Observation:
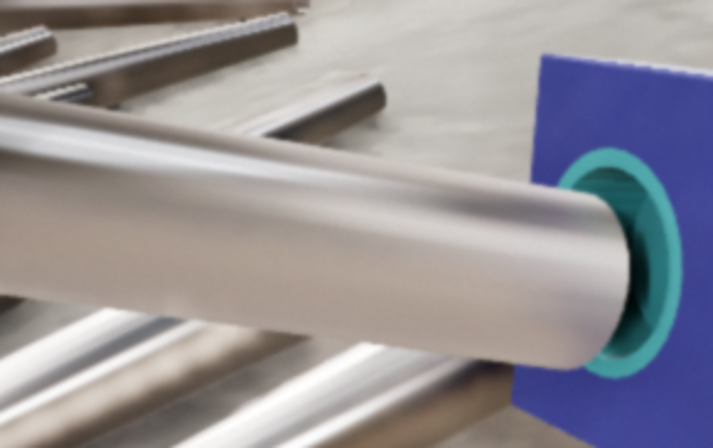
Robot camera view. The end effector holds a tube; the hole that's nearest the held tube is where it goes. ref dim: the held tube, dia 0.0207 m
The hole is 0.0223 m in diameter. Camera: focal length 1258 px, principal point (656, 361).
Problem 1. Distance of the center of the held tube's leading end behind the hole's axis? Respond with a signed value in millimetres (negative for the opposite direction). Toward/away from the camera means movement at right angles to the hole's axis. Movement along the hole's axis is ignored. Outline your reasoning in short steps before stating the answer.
Leading end at (572, 281), hole at (606, 264)
Gap along the axis ≈ 2.7 mm
Pushed straight in, it lands at (590, 281)
Its miss has a component of 16.6 px away from the viewer
Scale that way ≈ 5.2 px/mm
Offset = 16.6 / 5.2 = 3.2 mm
Answer: 3.2

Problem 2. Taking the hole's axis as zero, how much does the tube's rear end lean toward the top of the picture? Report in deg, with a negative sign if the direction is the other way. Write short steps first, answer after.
Leading end at (572, 281)
50 mm back along its center line: (141, 215)
If it were straight, that would be at (131, 301)
The difference has a component of 85.4 px toward the top of the picture
At about 11.09 px/mm, that's 85.4 / 11.09 = 7.7 mm
Its rear end leans asin(7.7 / 50) = 9° that way, so its leading end points toward the bottom of the picture
Answer: 9

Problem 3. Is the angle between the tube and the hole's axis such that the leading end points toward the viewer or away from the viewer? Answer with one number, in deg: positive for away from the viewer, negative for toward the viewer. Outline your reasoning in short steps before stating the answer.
If it were straight, the tube would be seen about 54° from end-on
It's seen about 51° from end-on
Its rear end leans 54 - 51 = 3° toward the viewer, so its leading end points away from the viewer
Answer: 3
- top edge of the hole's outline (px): (602, 166)
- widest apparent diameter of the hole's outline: 193 px
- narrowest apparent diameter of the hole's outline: 118 px
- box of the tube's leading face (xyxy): [518, 193, 631, 369]
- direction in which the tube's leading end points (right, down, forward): [0.73, 0.08, 0.68]
